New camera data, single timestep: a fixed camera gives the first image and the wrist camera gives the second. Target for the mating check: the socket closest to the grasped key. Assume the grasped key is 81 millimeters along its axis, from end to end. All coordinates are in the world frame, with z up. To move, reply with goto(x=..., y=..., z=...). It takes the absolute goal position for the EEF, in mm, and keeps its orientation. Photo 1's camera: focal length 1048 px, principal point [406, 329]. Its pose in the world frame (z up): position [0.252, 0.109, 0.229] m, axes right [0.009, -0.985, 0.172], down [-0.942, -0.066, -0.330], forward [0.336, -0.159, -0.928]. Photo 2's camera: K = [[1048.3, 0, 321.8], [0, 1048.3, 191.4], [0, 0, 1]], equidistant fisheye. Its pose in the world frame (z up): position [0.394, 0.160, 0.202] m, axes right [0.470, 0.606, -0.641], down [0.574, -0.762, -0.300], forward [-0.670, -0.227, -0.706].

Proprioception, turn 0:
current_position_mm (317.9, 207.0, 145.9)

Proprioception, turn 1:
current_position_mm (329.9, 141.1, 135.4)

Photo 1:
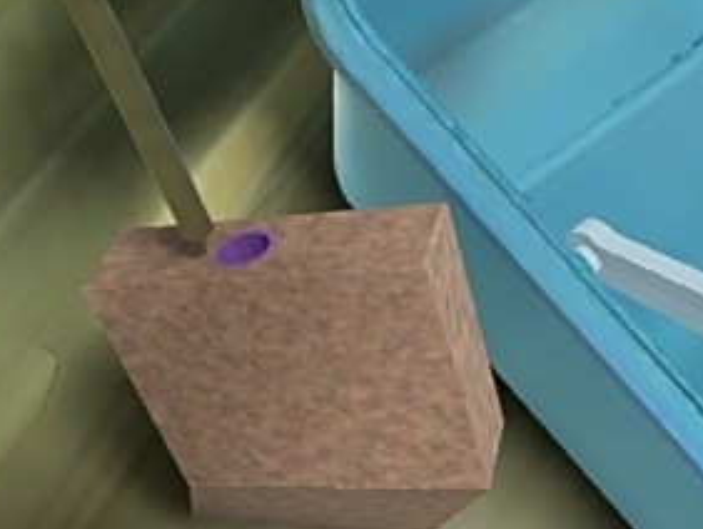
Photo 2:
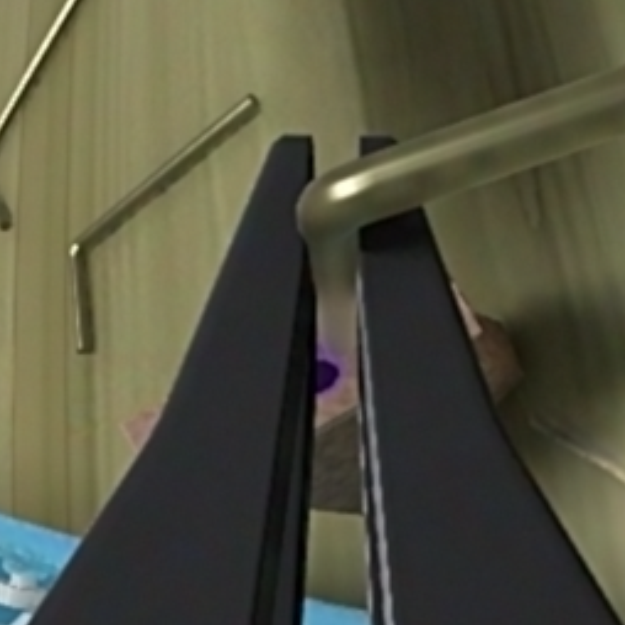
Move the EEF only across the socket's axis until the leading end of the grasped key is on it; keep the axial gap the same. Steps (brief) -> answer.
Now at (329.9, 141.1, 135.4)
Move by (0.7, -4.6, 1.8)
x: 329.9 + 0.7 = 330.6
y: 141.1 - 4.6 = 136.5
z: 135.4 + 1.8 = 137.2
Answer: goto(x=330.6, y=136.5, z=137.2)
